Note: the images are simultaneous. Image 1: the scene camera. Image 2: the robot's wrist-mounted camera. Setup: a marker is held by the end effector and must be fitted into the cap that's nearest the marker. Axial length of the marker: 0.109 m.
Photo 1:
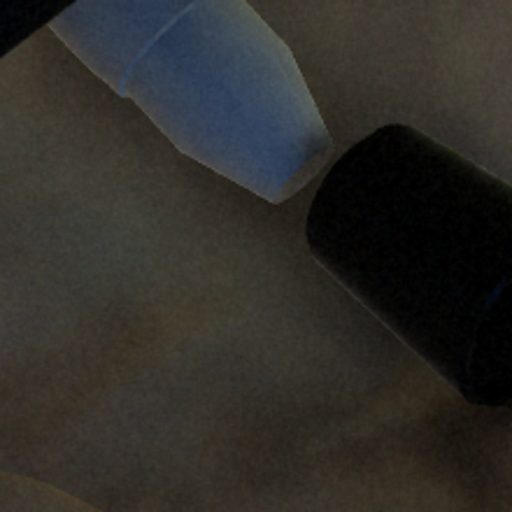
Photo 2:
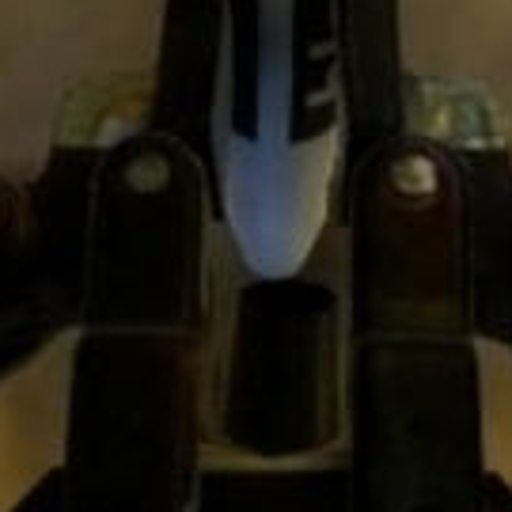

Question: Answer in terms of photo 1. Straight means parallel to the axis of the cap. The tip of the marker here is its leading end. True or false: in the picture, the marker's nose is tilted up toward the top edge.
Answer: False
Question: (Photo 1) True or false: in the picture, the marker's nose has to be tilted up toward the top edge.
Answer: True
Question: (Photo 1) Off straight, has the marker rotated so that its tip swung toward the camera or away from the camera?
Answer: Away from the camera
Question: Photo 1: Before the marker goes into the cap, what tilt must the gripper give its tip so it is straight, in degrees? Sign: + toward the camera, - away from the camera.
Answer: +19.6°
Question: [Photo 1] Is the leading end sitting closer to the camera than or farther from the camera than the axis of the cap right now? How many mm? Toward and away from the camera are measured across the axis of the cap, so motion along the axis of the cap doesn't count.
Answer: Closer, 1.0 mm
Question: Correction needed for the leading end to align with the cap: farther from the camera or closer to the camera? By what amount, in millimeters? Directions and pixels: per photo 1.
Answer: Farther, 1.0 mm
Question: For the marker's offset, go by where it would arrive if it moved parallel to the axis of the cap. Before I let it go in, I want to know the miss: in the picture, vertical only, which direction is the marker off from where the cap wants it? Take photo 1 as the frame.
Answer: Down
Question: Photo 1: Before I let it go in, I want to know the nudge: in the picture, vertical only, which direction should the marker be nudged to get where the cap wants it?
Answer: Up
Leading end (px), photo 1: [304, 175]
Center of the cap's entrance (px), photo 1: [364, 193]
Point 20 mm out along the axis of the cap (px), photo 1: [222, 86]
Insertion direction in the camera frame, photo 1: [0.68, 0.56, -0.47]
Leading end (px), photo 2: [275, 260]
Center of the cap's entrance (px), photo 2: [288, 297]
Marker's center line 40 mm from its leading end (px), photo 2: [280, 40]
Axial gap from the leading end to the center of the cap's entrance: 6.0 mm
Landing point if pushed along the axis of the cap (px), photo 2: [273, 295]
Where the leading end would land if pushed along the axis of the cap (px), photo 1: [346, 207]
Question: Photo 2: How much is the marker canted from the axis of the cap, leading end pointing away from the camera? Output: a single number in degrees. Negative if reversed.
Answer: 21.9
